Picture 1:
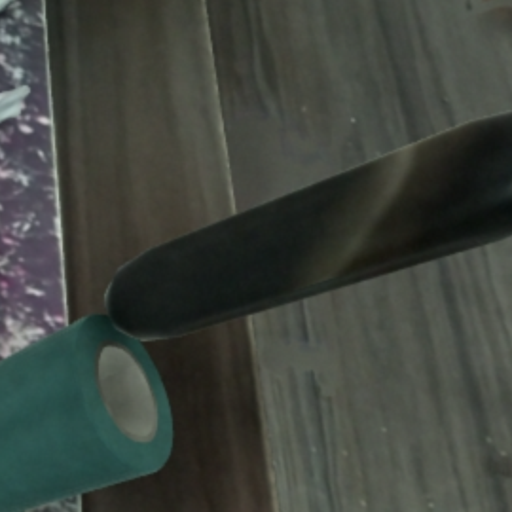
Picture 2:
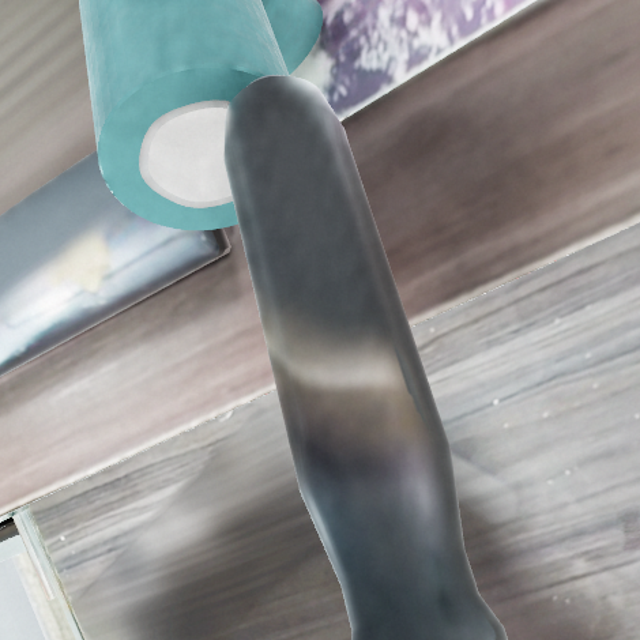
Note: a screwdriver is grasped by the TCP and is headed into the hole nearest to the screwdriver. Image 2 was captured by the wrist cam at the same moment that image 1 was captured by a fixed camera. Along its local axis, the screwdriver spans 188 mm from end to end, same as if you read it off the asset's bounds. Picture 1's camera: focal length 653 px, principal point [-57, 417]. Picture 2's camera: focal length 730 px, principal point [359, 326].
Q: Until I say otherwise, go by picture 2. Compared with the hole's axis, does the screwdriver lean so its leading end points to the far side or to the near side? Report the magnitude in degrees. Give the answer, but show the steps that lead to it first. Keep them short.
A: Leading end at [269, 93]
50 mm back along its center line: [347, 368]
If it were straight, that would be at [355, 341]
The difference has a component of 27.3 px to the far side
At about 4.13 px/mm, that's 27.3 / 4.13 = 6.6 mm
Its back end leans asin(6.6 / 50) = 8° that way, so its leading end points to the near side
Answer: near side, 8°
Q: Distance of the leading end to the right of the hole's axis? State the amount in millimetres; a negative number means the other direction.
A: 12.8
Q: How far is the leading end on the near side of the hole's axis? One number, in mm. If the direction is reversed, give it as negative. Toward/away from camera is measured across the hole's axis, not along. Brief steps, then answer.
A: Picture 2: leading end at [269, 93], hole at [208, 157]
Picture 1: leading end at [111, 311], hole at [127, 390]
Let g be the gap along the axis, d the offset away from picture 2's camera, and s the offset to the right in picture 2
s ≈ 12.8 mm
In picture 2 it looks -7.8 mm out along the axis: 0.66 g + 0.75 d - 0.06 s = -7.8
In picture 1 it looks -17.2 mm across the axis (down is positive): 0.77 d - 0.64 s = -17.2
Solving: g = 2.6 mm, d = -11.7 mm
Answer: 11.7
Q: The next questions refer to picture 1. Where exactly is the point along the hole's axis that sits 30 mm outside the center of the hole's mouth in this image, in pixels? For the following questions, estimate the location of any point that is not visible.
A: [267, 334]
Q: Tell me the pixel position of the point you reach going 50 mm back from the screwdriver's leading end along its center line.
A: [380, 218]
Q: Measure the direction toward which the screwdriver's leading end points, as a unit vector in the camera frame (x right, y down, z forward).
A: [-0.75, 0.21, 0.63]
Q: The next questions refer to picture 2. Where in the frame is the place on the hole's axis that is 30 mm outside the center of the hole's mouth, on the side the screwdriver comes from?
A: [240, 287]
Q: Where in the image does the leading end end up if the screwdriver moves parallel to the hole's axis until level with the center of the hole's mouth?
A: [266, 83]
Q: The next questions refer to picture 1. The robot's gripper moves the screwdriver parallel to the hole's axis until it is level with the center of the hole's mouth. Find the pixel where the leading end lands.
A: [101, 316]
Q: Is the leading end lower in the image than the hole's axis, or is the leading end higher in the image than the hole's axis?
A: higher
